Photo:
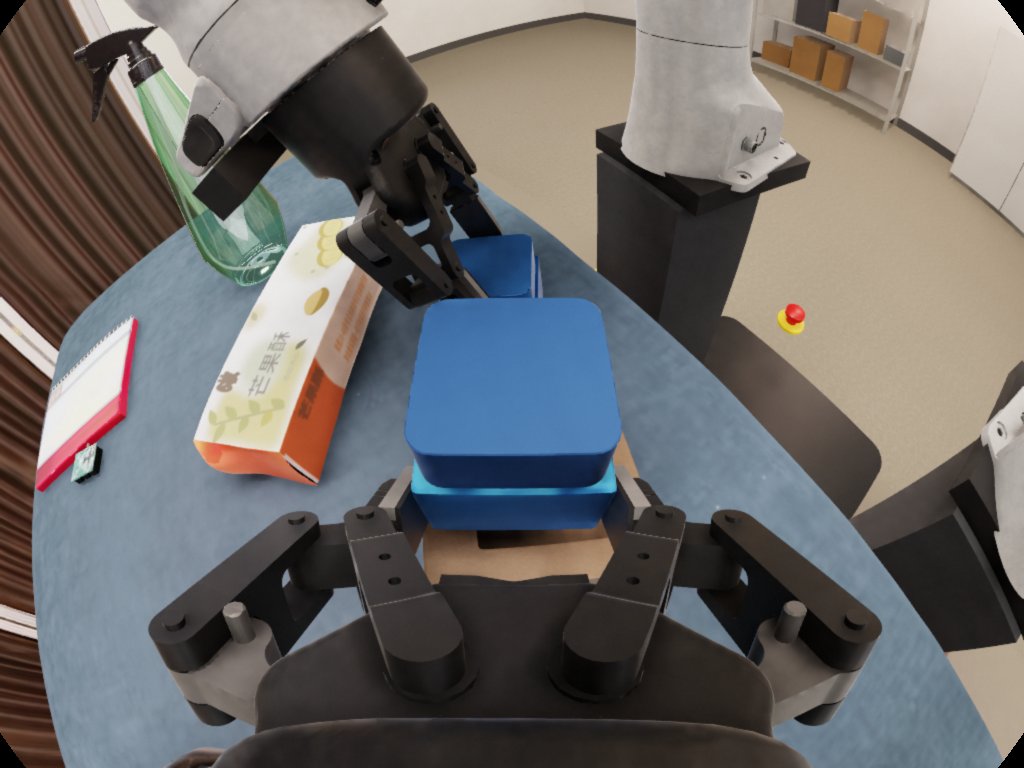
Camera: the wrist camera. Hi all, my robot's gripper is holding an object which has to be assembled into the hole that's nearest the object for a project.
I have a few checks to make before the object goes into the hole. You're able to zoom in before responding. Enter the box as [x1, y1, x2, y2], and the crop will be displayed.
[200, 150, 680, 630]
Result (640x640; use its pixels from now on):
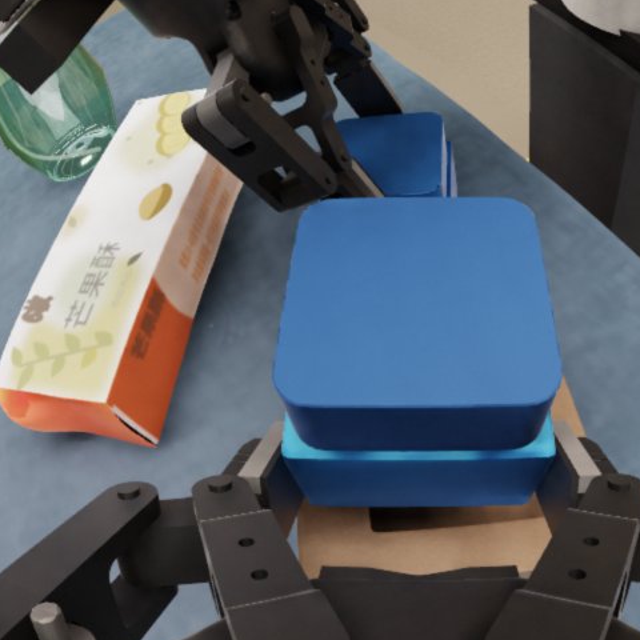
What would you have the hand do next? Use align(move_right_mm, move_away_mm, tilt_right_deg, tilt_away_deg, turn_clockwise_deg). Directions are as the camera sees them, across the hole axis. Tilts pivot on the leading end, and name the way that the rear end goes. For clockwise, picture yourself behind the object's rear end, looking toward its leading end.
align(15.3, 4.5, 6, 11, -8)
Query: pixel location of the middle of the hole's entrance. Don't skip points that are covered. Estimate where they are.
(461, 433)
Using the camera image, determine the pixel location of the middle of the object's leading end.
(418, 408)
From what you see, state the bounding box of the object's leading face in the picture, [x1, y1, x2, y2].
[308, 322, 529, 505]
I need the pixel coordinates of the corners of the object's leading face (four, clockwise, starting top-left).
(325, 323), (511, 322), (529, 504), (308, 505)
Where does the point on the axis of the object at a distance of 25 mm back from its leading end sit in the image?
(418, 366)
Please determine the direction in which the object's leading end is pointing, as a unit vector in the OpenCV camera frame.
[0.01, 0.59, 0.81]
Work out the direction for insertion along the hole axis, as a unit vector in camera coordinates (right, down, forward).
[-0.15, 0.71, 0.69]
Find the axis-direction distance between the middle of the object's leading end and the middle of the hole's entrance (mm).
12.1 mm
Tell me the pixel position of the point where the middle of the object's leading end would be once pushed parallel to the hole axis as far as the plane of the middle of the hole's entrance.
(413, 429)
